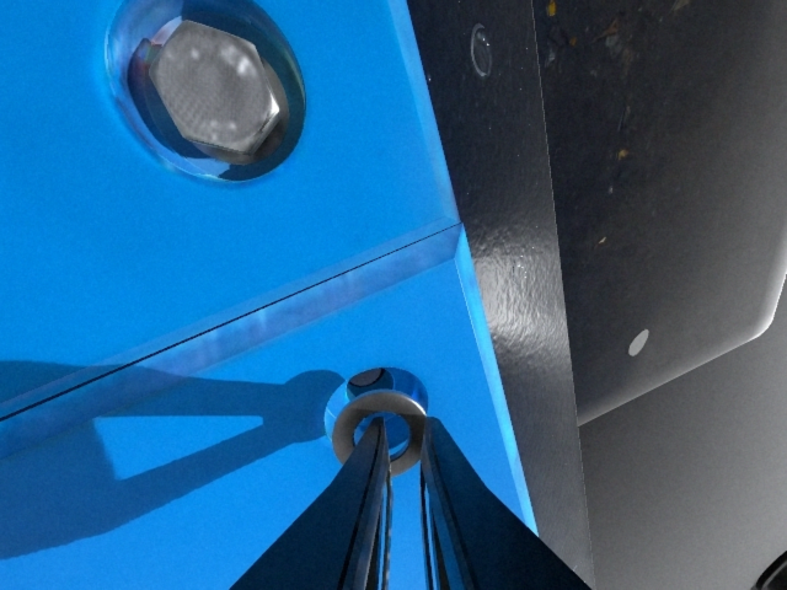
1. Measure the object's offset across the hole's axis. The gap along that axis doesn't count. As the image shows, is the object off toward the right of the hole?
No
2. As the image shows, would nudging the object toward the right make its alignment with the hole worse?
No
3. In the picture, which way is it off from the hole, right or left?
left
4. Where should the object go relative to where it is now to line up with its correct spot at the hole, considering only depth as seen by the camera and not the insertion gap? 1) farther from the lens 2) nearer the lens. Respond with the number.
1
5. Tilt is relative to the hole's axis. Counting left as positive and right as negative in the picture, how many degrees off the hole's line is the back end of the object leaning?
6°
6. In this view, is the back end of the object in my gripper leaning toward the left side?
Yes
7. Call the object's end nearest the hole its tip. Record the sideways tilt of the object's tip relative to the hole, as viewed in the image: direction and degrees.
Right, 6°
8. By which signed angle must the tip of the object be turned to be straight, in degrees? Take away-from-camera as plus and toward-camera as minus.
-10°
